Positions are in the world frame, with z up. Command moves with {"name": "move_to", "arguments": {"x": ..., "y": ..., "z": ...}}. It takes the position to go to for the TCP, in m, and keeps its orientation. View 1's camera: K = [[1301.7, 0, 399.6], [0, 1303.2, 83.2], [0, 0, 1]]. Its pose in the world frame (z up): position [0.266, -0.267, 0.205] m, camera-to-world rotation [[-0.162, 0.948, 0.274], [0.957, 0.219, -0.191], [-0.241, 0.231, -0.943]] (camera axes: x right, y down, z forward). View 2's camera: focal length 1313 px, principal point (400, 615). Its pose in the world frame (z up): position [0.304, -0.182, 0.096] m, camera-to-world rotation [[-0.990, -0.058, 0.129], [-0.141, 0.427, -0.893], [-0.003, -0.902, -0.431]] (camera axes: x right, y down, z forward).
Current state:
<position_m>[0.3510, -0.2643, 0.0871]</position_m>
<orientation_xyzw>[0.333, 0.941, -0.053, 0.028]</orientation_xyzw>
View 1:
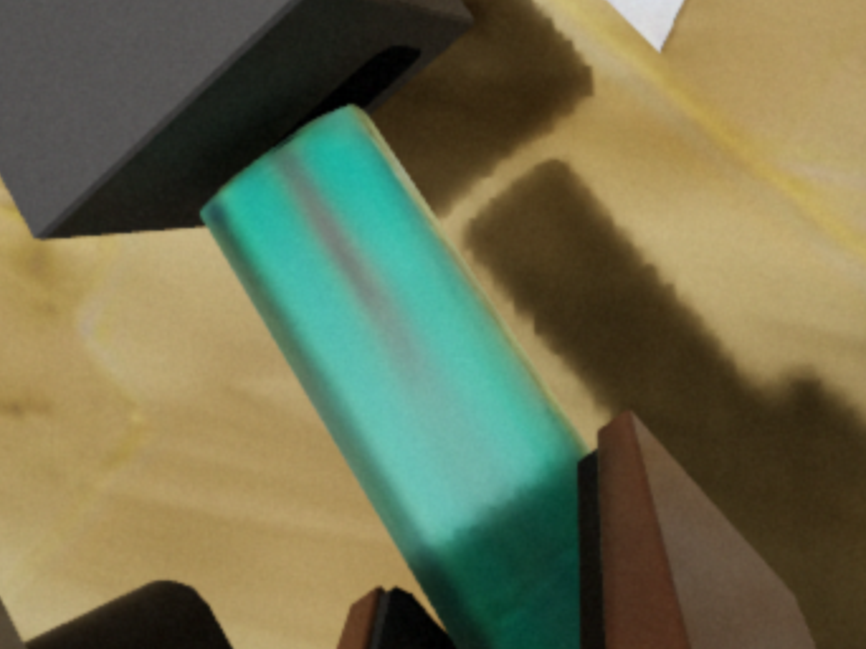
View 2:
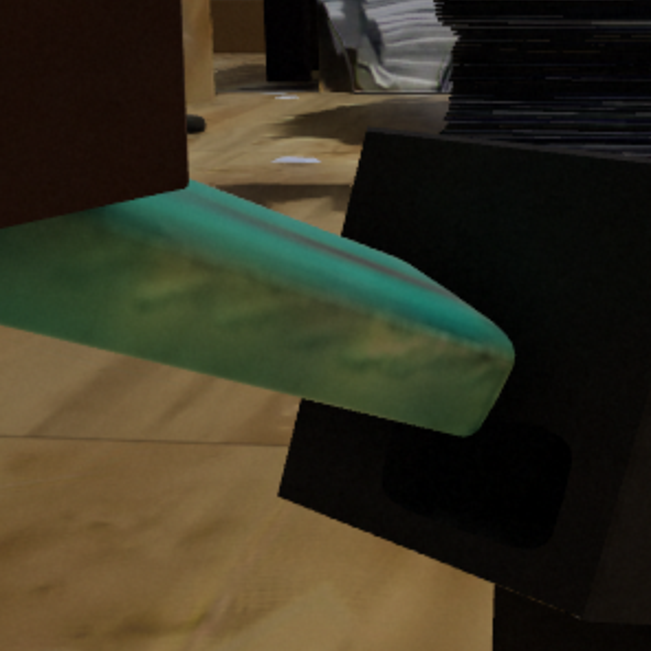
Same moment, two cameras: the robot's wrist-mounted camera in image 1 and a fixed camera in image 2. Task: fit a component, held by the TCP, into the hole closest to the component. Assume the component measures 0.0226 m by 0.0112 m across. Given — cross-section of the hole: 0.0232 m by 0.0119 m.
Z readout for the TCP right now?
0.0871 m
